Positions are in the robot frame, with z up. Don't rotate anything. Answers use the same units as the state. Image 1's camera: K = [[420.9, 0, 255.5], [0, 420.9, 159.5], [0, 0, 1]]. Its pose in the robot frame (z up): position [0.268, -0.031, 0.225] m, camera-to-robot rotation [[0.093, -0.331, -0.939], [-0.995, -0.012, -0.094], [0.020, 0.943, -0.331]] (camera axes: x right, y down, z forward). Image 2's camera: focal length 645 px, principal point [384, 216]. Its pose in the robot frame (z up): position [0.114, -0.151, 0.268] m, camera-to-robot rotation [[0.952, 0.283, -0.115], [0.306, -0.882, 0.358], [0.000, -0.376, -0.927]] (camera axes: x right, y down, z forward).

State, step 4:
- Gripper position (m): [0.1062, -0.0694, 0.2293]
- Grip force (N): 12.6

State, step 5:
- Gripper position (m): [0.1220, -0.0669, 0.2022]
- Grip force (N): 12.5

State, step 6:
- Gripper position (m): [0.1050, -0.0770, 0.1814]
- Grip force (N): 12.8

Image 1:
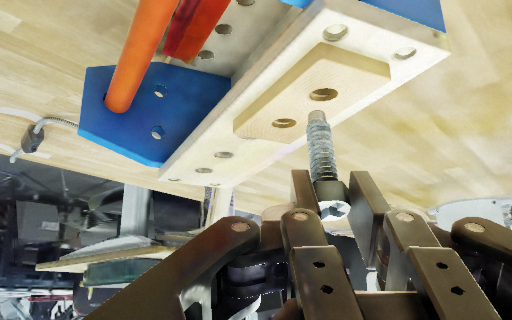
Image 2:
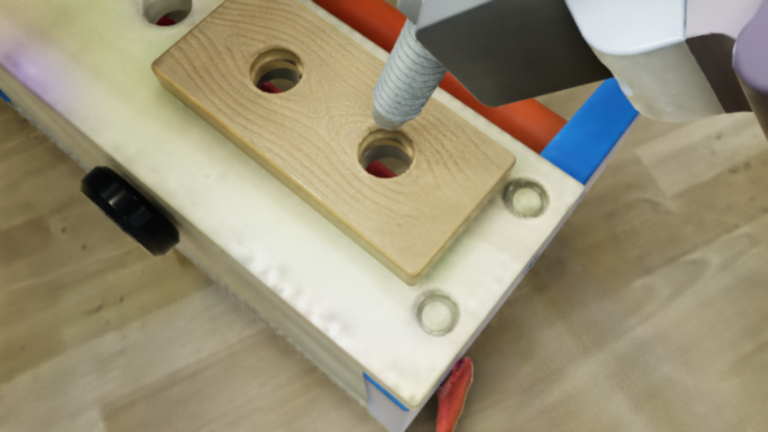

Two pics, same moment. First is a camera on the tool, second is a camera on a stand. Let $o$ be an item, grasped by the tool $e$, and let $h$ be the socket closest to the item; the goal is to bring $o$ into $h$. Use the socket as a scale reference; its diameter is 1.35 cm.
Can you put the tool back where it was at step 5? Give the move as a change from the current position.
[0.0170, 0.0101, 0.0208]
